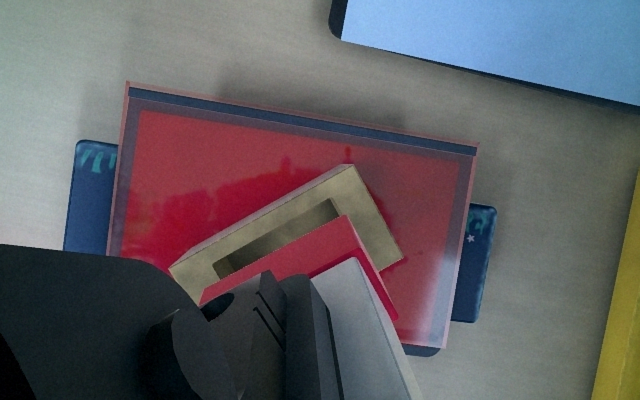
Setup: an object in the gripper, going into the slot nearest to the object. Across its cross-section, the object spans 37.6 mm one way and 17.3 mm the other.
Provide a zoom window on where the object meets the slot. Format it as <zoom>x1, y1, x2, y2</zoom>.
<zoom>140, 90, 450, 400</zoom>
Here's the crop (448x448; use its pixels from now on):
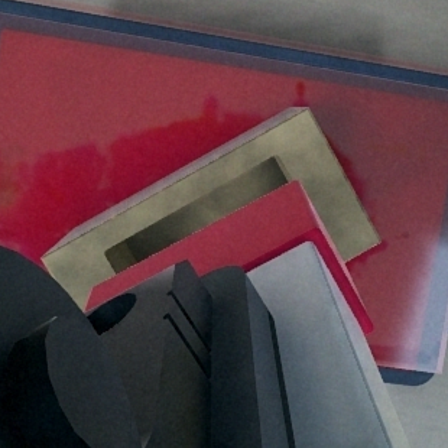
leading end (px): [218, 275]
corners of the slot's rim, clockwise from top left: [102, 251], [277, 153], [323, 236], [151, 334]
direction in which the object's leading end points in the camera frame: [-0.08, -0.28, 0.96]
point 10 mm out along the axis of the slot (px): [214, 255]
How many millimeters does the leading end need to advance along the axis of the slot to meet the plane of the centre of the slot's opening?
Can't tell exactly when looking along the axis: probably 14 to 28 mm. A look from the side would settle it.
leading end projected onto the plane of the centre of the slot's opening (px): [217, 244]
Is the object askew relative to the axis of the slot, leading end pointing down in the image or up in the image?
up
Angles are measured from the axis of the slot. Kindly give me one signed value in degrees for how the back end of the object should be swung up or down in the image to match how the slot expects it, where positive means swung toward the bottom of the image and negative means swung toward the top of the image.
-12°
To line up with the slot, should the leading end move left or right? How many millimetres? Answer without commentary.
0.7 mm left
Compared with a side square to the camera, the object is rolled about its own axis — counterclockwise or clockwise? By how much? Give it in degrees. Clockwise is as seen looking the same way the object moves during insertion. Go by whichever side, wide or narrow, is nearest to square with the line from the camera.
27 degrees counterclockwise
